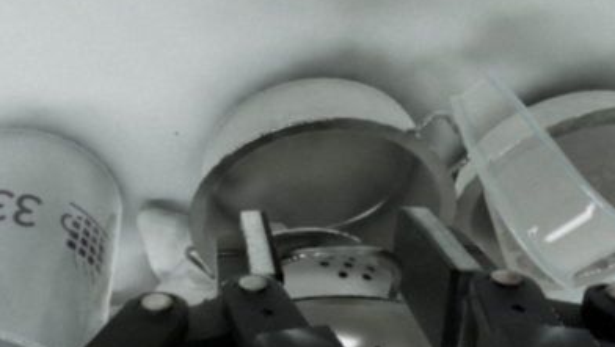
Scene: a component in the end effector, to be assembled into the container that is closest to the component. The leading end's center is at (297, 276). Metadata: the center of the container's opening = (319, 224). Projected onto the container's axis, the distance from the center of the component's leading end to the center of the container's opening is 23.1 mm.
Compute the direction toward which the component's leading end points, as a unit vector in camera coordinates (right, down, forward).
[0.00, -0.75, 0.66]
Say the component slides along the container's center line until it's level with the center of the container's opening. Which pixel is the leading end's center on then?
(291, 229)
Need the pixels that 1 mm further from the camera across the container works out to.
1.8
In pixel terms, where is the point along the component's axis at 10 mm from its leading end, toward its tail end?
(301, 300)
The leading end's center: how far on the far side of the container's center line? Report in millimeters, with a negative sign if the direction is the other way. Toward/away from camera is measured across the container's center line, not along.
1
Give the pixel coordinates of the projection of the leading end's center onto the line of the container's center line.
(328, 271)
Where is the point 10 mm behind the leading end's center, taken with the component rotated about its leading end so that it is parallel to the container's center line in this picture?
(300, 298)
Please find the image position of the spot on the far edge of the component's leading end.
(305, 315)
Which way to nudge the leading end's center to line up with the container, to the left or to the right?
Right
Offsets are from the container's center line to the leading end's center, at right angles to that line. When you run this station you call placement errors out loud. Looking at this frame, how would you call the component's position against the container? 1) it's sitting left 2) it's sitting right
1
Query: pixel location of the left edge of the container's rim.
(204, 241)
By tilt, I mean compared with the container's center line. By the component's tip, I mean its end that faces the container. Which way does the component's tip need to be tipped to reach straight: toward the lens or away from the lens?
Away from the lens, by 6°.
